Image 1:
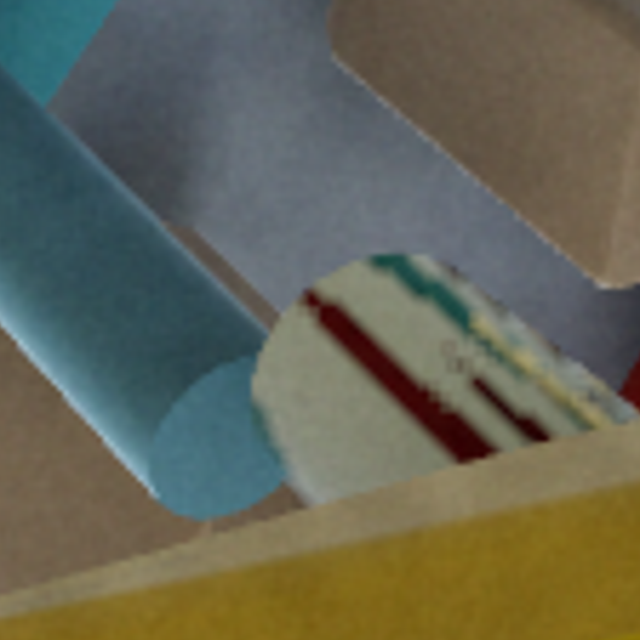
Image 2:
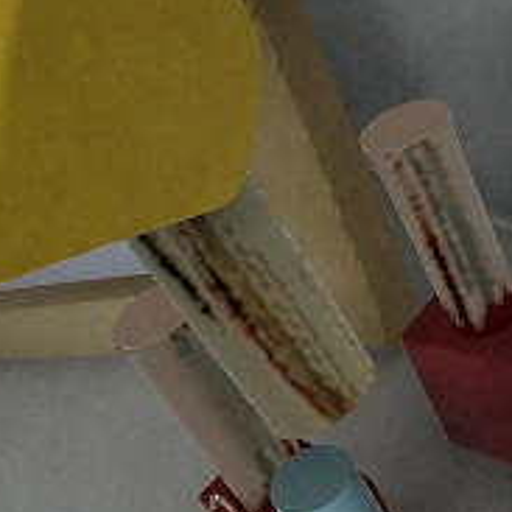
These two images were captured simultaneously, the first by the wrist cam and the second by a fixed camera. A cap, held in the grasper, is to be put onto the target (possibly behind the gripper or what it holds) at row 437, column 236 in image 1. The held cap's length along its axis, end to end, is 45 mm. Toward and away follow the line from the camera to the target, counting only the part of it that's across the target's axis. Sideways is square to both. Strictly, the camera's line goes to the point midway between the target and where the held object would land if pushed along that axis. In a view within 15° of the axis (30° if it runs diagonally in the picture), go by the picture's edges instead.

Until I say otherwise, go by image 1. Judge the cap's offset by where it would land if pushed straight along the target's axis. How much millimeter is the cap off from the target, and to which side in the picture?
6.5 mm to the right

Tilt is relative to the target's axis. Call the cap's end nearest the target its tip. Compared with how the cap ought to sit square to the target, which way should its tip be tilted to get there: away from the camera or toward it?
Toward it

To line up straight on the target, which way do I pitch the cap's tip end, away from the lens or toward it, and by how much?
Toward the lens, 12°

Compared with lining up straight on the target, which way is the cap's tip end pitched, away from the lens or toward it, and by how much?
Away from the lens, 12°

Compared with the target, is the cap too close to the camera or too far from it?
Too close

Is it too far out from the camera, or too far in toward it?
Too far in toward the camera, 1.9 mm.

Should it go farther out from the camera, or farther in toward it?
Farther out from the camera, 1.9 mm.
